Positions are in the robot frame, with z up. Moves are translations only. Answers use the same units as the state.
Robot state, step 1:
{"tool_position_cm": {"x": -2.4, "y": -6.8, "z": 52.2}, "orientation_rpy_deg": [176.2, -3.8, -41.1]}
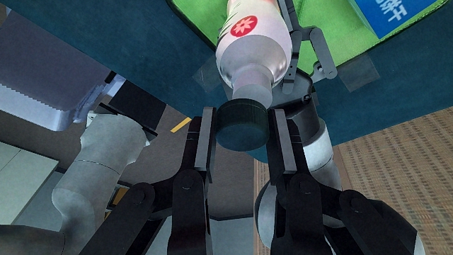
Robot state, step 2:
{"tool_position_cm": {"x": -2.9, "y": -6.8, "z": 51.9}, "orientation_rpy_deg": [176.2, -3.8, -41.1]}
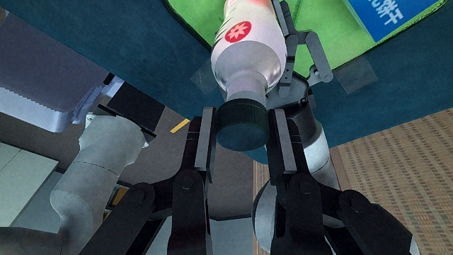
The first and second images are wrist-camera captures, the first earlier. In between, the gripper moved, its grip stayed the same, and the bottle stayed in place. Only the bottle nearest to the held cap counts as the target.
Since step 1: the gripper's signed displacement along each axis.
{"x": -0.5, "y": 0.0, "z": -0.3}

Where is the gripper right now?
{"x": -2.9, "y": -6.8, "z": 51.9}

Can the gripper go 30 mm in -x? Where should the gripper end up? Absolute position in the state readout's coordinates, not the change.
{"x": -5.9, "y": -6.8, "z": 51.9}
